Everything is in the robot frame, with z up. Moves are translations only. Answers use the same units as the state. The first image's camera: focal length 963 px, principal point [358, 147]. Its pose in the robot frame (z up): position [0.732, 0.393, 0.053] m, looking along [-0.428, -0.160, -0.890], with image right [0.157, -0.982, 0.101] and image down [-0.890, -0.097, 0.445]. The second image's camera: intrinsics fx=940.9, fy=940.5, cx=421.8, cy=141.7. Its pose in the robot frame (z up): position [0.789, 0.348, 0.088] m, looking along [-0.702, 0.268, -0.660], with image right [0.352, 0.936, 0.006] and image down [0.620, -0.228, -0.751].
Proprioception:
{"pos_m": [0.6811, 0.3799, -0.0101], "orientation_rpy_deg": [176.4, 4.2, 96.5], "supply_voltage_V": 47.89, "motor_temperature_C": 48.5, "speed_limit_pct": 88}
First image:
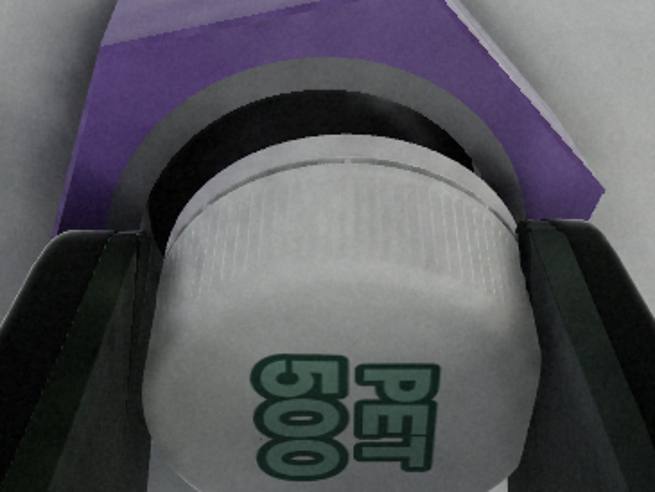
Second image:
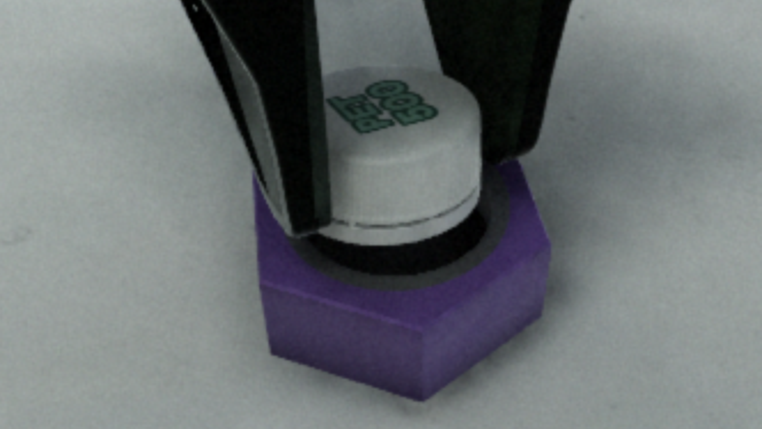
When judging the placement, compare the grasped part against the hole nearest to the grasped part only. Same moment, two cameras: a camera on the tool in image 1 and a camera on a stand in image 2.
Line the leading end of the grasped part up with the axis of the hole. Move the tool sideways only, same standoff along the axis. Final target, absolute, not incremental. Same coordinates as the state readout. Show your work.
Now at [0.6811, 0.3799, -0.0101]
Move by [0.0000, 0.0019, 0.0000]
x: 0.6811 + 0.0000 = 0.6811
y: 0.3799 + 0.0019 = 0.3818
z: -0.0101 + 0.0000 = -0.0101
Answer: [0.6811, 0.3818, -0.0101]

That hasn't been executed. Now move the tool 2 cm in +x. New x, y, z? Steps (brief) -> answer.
Now at [0.6811, 0.3799, -0.0101]
Move by [0.0200, 0.0000, 0.0000]
x: 0.6811 + 0.0200 = 0.7011
y: 0.3799 + 0.0000 = 0.3799
z: -0.0101 + 0.0000 = -0.0101
Answer: [0.7011, 0.3799, -0.0101]

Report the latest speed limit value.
88%
